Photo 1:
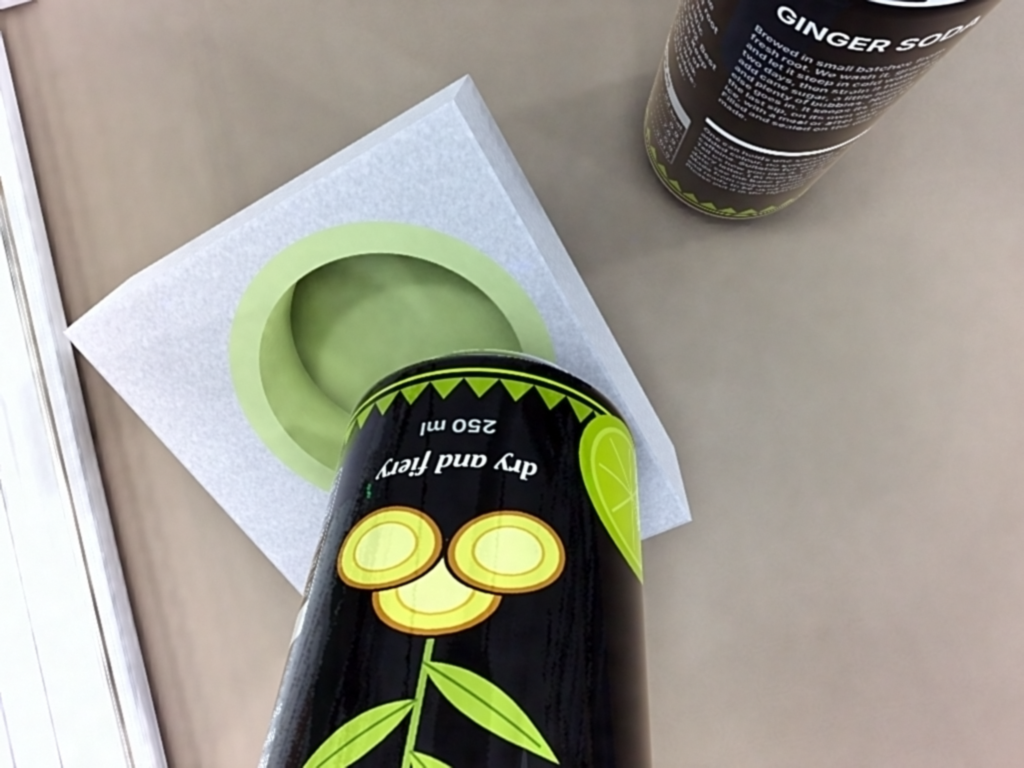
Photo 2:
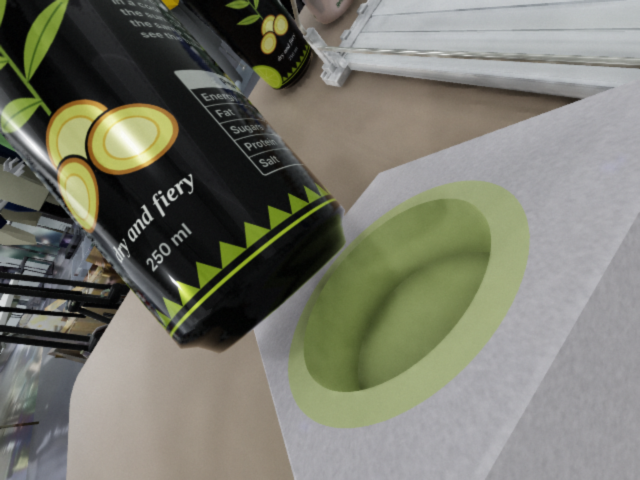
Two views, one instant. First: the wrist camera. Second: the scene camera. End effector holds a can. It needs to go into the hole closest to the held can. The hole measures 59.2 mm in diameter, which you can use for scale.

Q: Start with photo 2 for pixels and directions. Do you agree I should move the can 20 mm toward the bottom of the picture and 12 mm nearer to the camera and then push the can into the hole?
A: Not yet. That move goes the wrong way. Tilt the can's tail end 9 degrees toward the bottom of the picture and 16 degrees nearer to the camera, pivoting on its leading end. Move the can 20 mm toward the top of the picture and 12 mm nearer to the camera. Then slide it straight in.
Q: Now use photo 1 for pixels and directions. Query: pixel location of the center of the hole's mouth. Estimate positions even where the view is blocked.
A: (393, 380)
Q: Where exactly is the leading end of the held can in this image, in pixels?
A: (493, 426)
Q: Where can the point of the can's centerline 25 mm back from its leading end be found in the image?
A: (482, 530)
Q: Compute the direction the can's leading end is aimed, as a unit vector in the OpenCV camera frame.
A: [0.06, -0.74, 0.67]
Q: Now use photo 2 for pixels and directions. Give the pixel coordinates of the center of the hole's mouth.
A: (378, 280)
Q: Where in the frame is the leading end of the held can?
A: (287, 295)
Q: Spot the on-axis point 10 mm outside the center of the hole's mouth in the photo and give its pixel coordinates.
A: (353, 257)
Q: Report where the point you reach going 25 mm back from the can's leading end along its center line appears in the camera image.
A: (231, 230)
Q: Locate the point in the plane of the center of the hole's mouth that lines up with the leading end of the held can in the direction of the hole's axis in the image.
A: (319, 321)
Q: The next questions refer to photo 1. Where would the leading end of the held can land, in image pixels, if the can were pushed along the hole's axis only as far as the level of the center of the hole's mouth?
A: (497, 393)
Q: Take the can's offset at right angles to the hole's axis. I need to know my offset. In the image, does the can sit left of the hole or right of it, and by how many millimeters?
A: Right of it, 23 mm
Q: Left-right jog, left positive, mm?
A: 23 mm
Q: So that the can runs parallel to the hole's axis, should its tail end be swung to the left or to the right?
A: Left
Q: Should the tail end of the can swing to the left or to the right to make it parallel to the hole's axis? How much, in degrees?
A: 3 degrees left
